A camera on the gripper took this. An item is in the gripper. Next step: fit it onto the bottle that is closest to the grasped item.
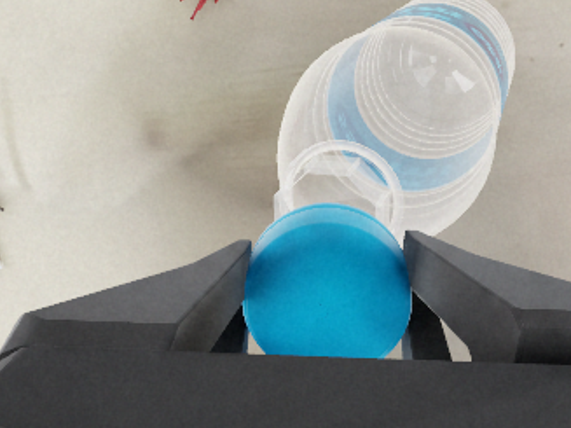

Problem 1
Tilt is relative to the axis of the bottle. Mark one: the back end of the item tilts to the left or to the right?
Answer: right

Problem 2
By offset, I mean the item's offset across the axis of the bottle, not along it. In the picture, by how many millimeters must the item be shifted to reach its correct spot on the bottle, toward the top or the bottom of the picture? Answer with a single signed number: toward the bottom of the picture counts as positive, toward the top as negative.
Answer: -3.6 mm

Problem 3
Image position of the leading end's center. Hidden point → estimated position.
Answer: [327, 279]

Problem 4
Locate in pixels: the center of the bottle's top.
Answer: [326, 221]

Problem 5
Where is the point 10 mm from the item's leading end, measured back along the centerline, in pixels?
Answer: [326, 298]

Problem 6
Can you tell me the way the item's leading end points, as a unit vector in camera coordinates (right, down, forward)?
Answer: [0.03, -0.37, 0.93]

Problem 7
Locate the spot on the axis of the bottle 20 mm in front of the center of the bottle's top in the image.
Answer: [301, 255]

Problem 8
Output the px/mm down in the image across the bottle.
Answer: 4.1

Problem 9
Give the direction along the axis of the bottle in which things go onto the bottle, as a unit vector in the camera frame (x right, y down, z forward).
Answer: [0.29, -0.42, 0.86]

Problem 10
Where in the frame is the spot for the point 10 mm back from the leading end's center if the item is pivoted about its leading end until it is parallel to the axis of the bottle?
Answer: [313, 300]

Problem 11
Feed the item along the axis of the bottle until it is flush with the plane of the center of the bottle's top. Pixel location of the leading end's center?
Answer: [351, 239]
